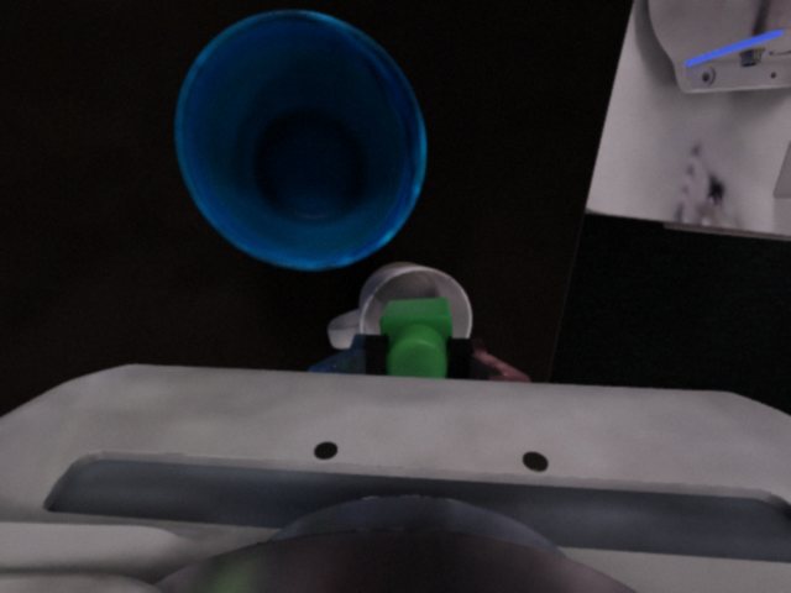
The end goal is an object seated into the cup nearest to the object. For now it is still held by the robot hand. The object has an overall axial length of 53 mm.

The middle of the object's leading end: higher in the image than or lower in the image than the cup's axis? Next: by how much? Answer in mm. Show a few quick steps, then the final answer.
Leading end at [419, 327], cup at [416, 324]
Gap along the axis ≈ 5.2 mm
Pushed straight in, it lands at [417, 324]
Its miss has a component of 0.6 px up in the image
Scale that way ≈ 1.75 px/mm
Offset = 0.6 / 1.75 = 0.3 mm
Answer: 0.3 mm higher

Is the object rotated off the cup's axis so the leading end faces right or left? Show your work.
Leading end at [419, 327]
50 mm back along its center line: [416, 365]
If it were straight, that would be at [449, 367]
The difference has a component of 32.6 px left
At about 2.4 px/mm, that's 32.6 / 2.4 = 13.6 mm
Its rear end leans asin(13.6 / 50) = 16° that way, so its leading end points right
Answer: right

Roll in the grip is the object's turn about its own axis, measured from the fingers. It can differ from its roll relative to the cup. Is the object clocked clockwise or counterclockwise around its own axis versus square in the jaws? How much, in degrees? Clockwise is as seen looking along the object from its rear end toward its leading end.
6 degrees counterclockwise

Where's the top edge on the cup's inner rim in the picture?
[417, 270]

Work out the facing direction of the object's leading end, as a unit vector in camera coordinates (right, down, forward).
[0.09, -0.23, 0.97]

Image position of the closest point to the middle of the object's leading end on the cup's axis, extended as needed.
[419, 328]
